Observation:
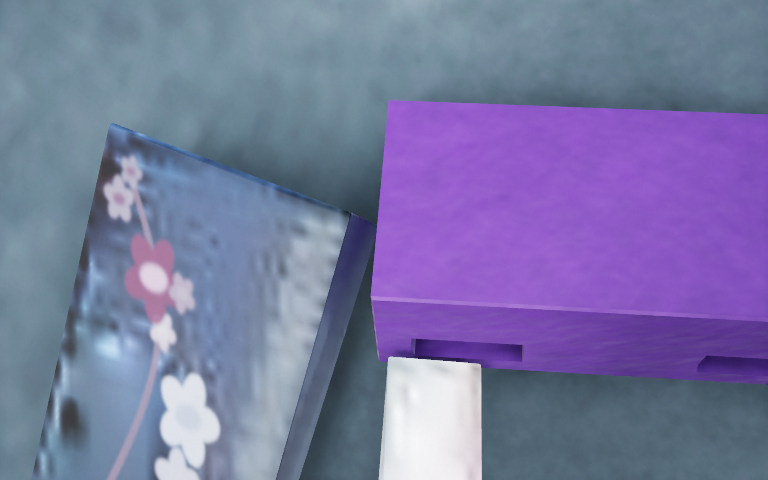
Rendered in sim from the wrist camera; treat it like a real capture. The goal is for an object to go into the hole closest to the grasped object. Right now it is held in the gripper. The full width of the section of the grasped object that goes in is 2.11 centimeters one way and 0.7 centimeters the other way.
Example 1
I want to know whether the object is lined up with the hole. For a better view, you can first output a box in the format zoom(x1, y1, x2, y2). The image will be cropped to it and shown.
zoom(220, 150, 550, 480)
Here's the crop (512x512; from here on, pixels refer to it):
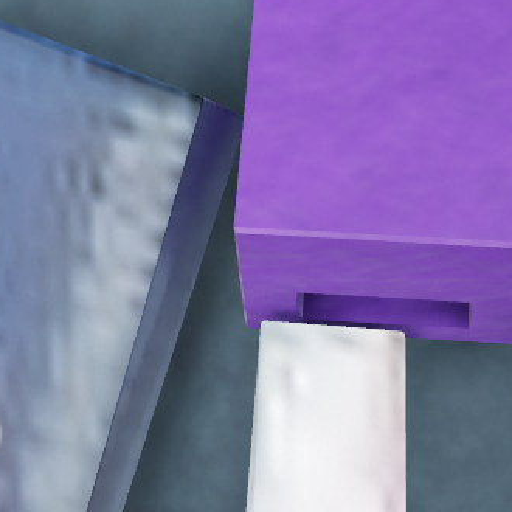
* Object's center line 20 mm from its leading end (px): (326, 479)

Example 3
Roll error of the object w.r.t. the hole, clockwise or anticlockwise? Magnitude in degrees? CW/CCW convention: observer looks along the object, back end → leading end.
Clockwise, 7°

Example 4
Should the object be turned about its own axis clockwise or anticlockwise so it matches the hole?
Anticlockwise
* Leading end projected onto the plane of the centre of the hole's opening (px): (332, 322)
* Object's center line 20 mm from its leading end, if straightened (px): (324, 479)
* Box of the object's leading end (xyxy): [261, 319, 405, 344]

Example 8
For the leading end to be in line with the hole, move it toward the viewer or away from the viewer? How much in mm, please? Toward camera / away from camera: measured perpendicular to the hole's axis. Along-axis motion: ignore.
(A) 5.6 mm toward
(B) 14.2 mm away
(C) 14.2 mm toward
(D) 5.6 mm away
A

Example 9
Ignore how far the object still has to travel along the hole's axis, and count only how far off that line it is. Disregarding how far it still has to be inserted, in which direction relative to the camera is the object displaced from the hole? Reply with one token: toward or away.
away
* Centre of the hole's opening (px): (383, 310)
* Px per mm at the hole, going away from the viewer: 2.7
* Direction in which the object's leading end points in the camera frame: [0.07, -0.87, 0.48]
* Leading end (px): (332, 334)
